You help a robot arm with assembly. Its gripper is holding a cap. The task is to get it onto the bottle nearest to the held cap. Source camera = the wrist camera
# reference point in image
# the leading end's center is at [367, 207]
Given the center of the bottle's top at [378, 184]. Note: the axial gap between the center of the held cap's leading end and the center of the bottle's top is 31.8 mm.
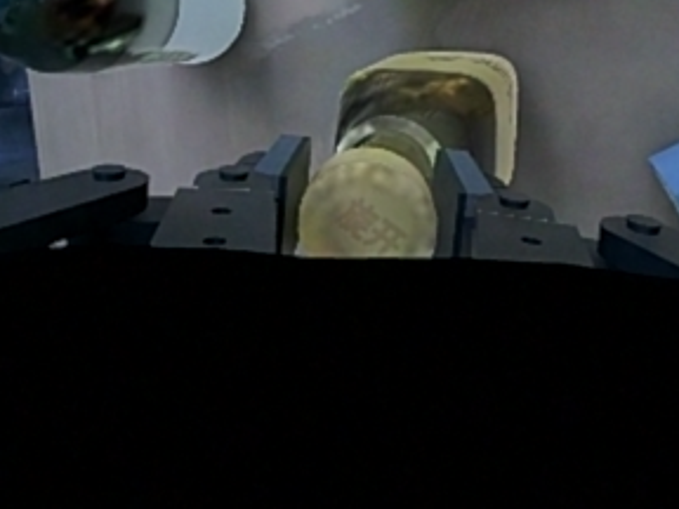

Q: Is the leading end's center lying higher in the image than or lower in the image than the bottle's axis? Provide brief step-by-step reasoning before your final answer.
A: Leading end at [367, 207], bottle at [378, 184]
Gap along the axis ≈ 31.8 mm
Pushed straight on, it lands at [399, 175]
Its miss has a component of 10.2 px up in the image
Scale that way ≈ 3.49 px/mm
Offset = 10.2 / 3.49 = 2.9 mm
Answer: Higher
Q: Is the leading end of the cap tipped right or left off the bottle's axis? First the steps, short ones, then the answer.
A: Leading end at [367, 207]
10 mm back along its center line: [365, 223]
If it were straight, that would be at [354, 220]
The difference has a component of 10.5 px right
At about 4.44 px/mm, that's 10.5 / 4.44 = 2.4 mm
Its rear end leans asin(2.4 / 10) = 14° that way, so its leading end points left
Answer: Left
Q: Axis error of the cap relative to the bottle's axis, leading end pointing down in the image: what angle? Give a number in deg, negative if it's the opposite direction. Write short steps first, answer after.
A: Leading end at [367, 207]
10 mm back along its center line: [365, 223]
If it were straight, that would be at [354, 220]
The difference has a component of 2.1 px down in the image
At about 4.51 px/mm, that's 2.1 / 4.51 = 0.5 mm
Its rear end leans asin(0.5 / 10) = 3° that way, so its leading end points up in the image
Answer: -3
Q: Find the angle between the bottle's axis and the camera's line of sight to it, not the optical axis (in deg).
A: 21
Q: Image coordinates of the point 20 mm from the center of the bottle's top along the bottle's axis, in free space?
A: [357, 203]
